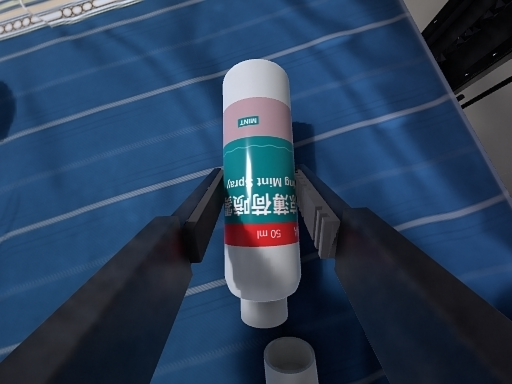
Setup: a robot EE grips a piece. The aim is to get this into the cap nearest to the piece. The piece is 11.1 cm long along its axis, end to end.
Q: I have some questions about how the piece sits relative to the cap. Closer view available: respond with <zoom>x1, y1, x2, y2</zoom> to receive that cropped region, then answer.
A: <zoom>110, 94, 400, 384</zoom>
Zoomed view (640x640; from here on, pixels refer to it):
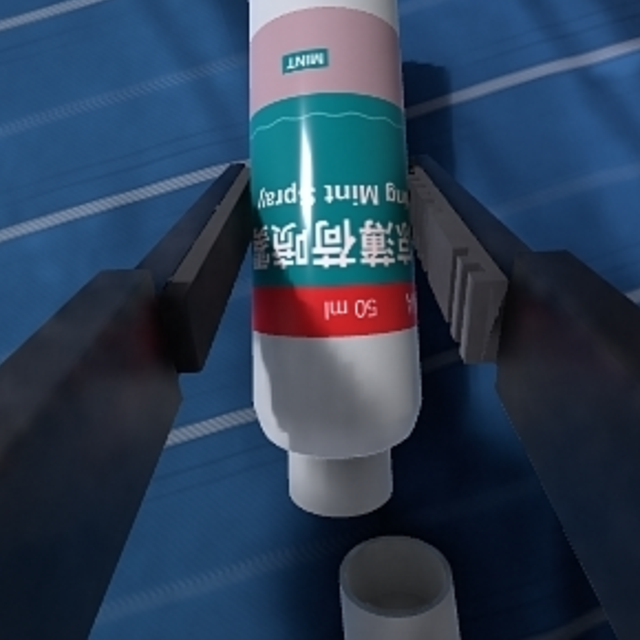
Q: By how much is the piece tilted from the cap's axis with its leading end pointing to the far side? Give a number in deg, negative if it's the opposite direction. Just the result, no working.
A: 1
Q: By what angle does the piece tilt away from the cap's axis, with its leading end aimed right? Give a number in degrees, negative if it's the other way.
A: -4
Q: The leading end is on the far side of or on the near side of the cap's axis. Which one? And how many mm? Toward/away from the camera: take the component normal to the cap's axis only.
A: 12.3 mm to the near side
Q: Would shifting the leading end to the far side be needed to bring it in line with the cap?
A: Yes
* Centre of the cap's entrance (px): (394, 571)
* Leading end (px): (340, 485)
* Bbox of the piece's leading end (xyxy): [289, 461, 392, 517]
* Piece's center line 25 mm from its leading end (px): (335, 356)
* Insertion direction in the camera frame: [0.10, 0.98, -0.15]
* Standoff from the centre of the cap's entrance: 23.9 mm
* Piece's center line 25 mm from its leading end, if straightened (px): (328, 356)
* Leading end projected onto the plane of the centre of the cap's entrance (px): (353, 621)
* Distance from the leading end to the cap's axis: 15.5 mm
